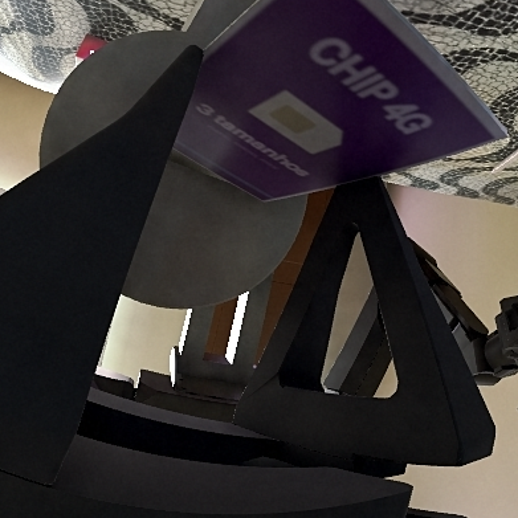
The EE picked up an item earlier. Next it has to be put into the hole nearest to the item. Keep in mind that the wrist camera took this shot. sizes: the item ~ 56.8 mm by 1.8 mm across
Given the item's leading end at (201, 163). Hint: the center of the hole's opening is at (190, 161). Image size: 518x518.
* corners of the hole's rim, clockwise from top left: (115, 124), (260, 181), (258, 192), (111, 136)
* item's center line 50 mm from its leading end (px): (292, 124)
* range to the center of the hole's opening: 14.2 cm
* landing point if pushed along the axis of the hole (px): (193, 166)
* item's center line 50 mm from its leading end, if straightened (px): (281, 126)
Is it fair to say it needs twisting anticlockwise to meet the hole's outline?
Yes
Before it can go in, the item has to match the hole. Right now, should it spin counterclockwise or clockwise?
counterclockwise
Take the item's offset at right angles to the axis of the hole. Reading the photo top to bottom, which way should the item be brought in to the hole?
Toward the top
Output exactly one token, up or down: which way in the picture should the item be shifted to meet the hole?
up
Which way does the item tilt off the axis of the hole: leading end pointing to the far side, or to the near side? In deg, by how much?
near side, 4 degrees
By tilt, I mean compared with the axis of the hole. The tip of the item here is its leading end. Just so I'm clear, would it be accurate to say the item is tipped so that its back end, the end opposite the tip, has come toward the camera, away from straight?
No
